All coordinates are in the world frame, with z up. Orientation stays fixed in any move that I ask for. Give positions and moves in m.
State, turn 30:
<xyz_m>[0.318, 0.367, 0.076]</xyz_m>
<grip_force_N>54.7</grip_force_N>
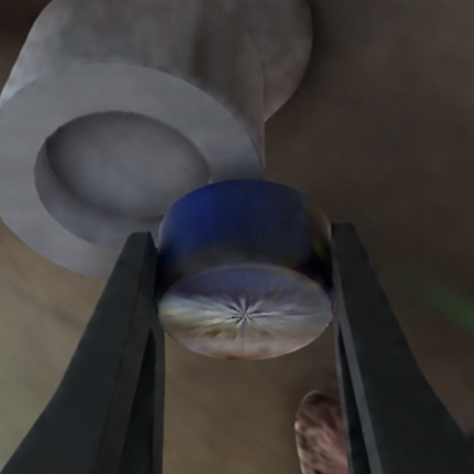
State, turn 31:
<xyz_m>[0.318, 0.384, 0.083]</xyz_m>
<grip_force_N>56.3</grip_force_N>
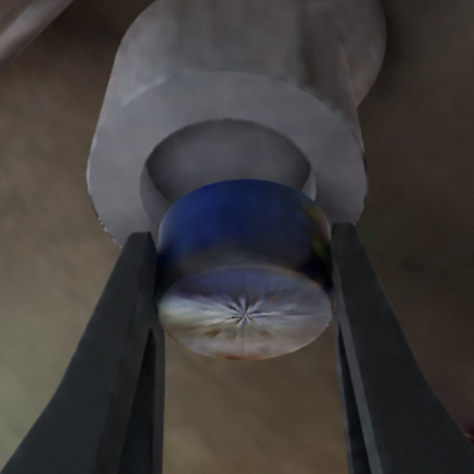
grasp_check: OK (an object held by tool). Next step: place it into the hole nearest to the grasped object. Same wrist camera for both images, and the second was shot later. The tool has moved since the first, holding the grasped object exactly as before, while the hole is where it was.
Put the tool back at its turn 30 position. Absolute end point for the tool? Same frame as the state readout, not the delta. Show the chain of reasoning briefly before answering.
Now at [0.318, 0.384, 0.083]
Move by [0.000, -0.017, -0.007]
x: 0.318 + 0.000 = 0.318
y: 0.384 - 0.017 = 0.367
z: 0.083 - 0.007 = 0.076
So: [0.318, 0.367, 0.076]
